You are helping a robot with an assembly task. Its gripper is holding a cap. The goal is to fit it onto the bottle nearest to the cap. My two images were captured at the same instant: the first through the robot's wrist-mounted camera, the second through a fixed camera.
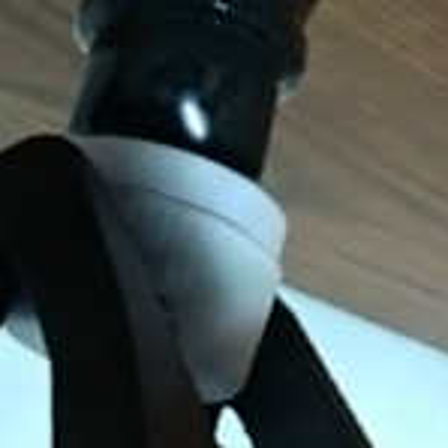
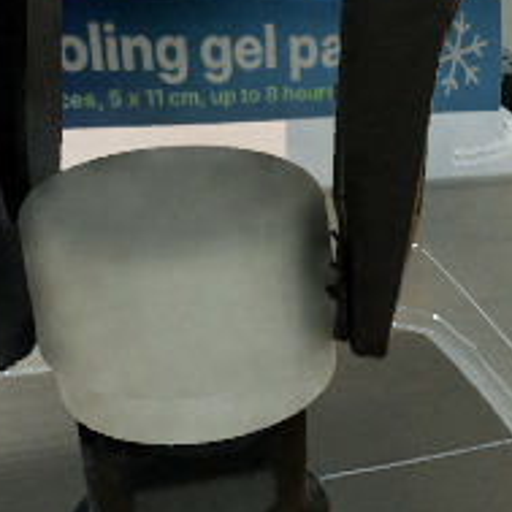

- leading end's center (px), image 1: (168, 193)
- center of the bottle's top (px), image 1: (161, 163)
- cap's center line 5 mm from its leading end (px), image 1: (156, 231)
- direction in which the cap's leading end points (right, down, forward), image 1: [0.31, -0.89, 0.33]
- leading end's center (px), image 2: (203, 370)
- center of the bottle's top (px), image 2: (194, 403)
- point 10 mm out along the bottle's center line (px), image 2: (188, 324)
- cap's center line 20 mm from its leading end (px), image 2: (176, 201)
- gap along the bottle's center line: 3.5 mm
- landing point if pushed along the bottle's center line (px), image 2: (205, 397)
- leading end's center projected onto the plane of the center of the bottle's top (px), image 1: (175, 166)
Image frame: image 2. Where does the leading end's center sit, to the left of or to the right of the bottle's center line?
right
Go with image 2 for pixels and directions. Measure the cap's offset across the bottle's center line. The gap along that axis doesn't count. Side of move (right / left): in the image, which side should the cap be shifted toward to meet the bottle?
Left
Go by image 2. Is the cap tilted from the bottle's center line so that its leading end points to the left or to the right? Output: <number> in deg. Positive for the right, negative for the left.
3.8
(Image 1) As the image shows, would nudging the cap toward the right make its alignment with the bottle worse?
Yes
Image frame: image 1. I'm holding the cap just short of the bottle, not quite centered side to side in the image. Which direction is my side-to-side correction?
Leftward.
